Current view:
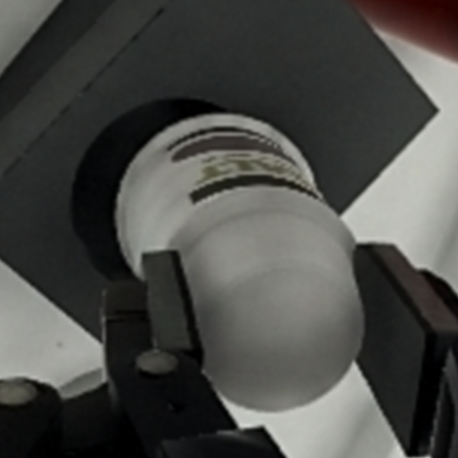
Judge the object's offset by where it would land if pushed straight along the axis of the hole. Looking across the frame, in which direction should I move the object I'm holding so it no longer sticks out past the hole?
To the left.
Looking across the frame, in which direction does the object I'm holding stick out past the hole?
To the right.
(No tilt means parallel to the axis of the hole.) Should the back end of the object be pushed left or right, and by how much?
Right, 9°
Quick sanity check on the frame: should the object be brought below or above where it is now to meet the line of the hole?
Above
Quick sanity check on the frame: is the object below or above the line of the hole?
Below
